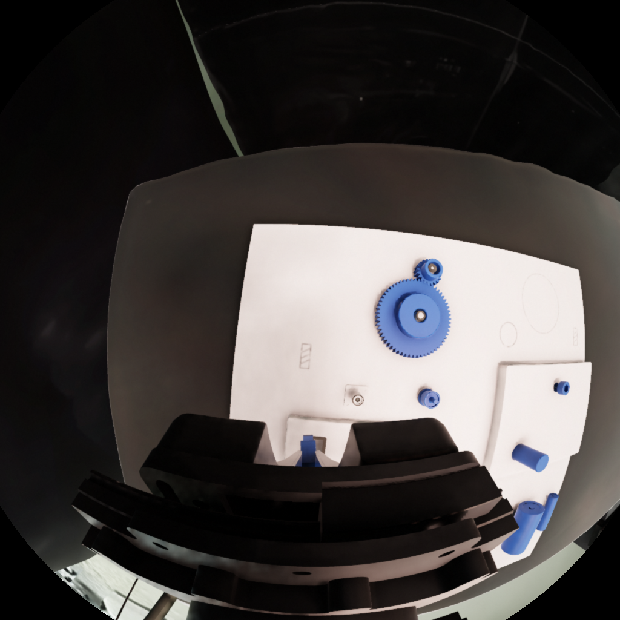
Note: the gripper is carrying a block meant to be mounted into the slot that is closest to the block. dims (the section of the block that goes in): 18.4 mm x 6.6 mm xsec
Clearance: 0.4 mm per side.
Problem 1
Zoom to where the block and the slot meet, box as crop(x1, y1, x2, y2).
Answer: crop(250, 380, 350, 480)
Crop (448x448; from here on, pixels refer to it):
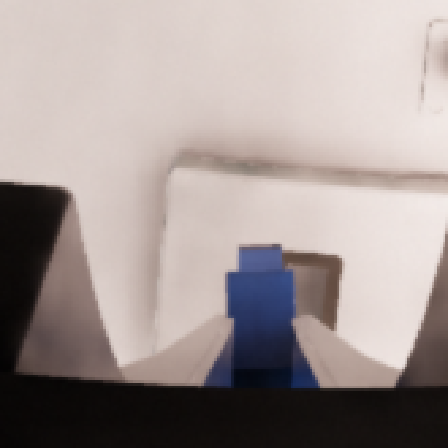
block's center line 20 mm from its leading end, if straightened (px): (248, 345)
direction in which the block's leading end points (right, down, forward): [-0.01, -0.04, 1.00]
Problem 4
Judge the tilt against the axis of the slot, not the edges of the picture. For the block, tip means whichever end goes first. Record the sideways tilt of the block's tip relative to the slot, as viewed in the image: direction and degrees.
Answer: Left, 7°
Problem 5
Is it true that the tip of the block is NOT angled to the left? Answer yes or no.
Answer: no
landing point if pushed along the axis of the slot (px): (273, 251)
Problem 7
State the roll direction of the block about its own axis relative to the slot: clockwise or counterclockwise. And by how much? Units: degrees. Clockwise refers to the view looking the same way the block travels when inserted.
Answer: counterclockwise, 7°
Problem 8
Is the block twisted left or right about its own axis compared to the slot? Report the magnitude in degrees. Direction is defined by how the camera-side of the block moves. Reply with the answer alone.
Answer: left, 7°
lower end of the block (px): (262, 294)
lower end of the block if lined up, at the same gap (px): (292, 365)
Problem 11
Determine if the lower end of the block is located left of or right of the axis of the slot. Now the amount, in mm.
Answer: left, 6.8 mm
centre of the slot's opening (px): (300, 316)
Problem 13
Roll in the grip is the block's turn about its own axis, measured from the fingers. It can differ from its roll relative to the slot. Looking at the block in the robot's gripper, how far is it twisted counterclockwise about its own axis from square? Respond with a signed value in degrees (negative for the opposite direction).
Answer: +3
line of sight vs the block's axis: 33°
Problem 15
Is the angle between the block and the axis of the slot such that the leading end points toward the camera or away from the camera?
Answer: toward
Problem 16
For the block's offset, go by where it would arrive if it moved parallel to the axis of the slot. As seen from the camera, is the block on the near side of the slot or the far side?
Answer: near
